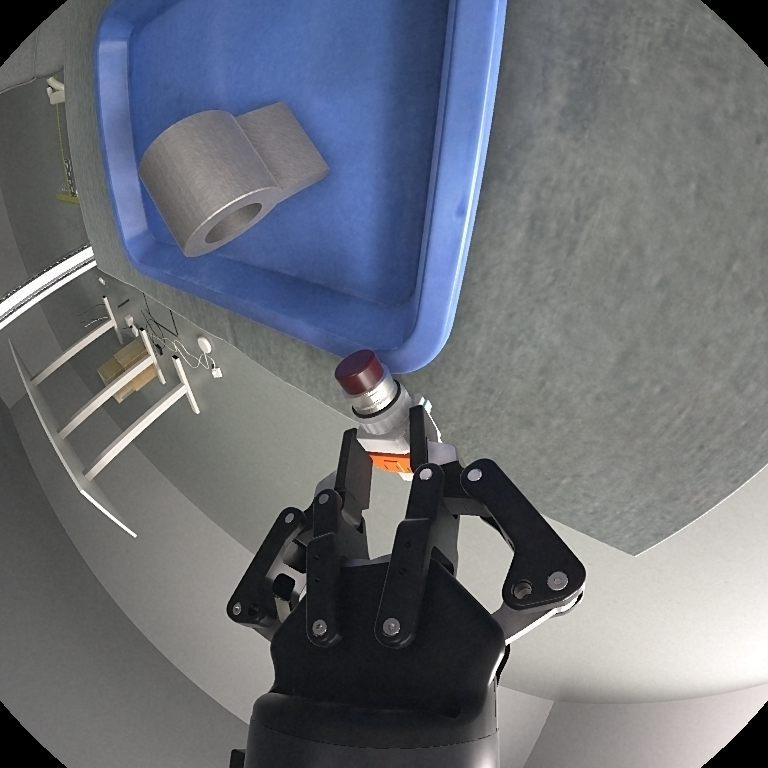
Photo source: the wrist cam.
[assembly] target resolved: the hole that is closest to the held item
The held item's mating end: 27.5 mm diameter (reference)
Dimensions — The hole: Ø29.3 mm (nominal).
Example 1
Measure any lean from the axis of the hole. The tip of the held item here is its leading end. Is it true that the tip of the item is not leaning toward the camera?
No
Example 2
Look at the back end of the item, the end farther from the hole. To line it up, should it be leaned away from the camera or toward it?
Toward it
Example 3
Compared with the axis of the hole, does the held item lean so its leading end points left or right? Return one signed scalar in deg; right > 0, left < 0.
0
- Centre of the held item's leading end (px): [352, 362]
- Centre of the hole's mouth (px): [233, 223]
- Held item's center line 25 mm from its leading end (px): [378, 401]
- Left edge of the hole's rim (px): [206, 242]
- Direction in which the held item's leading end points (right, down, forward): [-0.46, -0.73, -0.51]
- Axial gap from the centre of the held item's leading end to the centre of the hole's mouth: 82 mm
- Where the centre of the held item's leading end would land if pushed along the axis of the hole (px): [253, 208]
